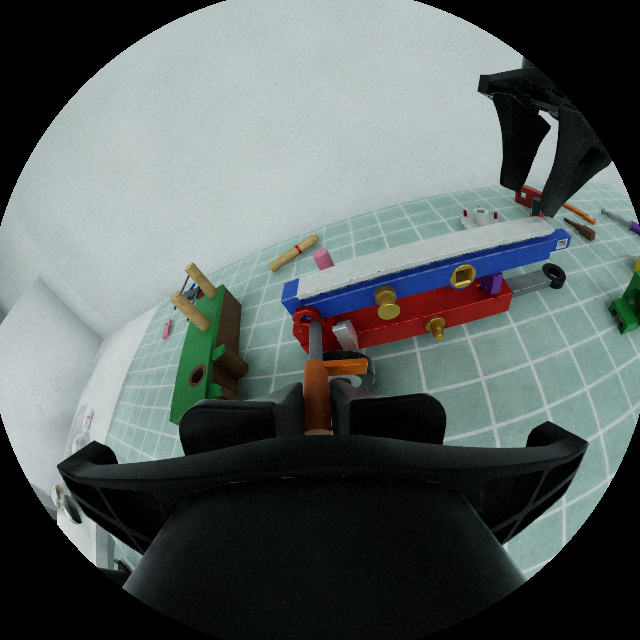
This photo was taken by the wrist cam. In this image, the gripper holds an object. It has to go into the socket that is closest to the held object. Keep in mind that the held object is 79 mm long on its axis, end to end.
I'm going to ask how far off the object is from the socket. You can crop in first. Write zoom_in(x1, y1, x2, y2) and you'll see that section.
zoom_in(250, 290, 350, 390)
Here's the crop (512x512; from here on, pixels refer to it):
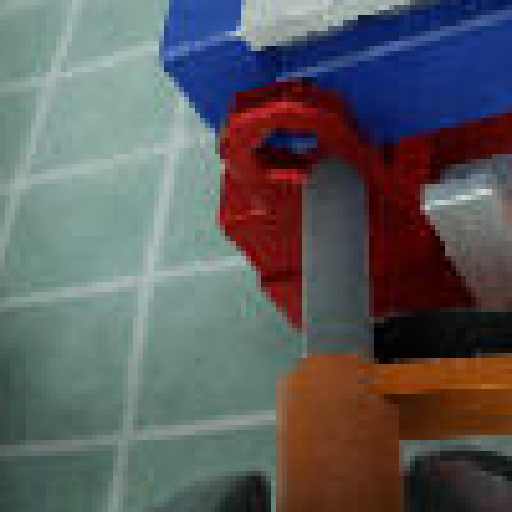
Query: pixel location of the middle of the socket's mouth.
[290, 156]
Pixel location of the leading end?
[333, 166]
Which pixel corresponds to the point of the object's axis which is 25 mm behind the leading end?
[336, 306]
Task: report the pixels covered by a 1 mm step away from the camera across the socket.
4.8
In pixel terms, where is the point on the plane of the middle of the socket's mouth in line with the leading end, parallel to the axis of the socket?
[333, 158]
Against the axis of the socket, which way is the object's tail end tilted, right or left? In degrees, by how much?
right, 3 degrees
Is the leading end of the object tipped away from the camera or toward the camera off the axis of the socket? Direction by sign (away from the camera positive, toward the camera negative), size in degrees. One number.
8
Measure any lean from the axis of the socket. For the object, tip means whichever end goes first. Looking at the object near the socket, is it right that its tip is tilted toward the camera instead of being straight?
No
